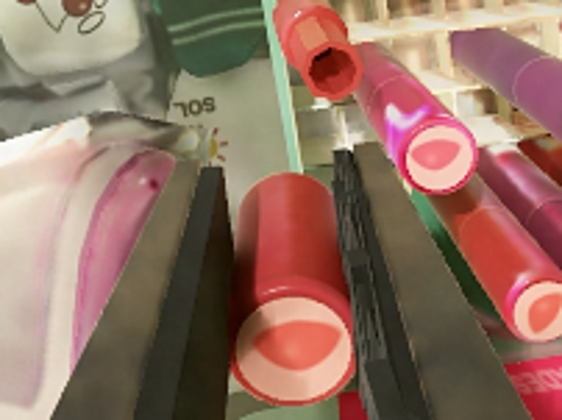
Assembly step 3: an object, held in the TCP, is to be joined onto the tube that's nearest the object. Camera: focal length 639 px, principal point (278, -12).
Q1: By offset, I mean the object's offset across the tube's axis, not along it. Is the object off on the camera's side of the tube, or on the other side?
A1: the other side
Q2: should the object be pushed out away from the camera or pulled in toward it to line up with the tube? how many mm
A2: pulled in toward the camera, 13 mm
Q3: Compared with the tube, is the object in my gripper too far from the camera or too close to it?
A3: It's too far from the camera.
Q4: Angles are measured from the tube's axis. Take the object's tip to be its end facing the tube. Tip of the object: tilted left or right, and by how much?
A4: Right by 4°
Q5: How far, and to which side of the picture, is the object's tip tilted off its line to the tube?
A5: 4° to the right
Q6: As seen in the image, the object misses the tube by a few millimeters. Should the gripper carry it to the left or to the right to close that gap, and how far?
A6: To the right, 16 mm
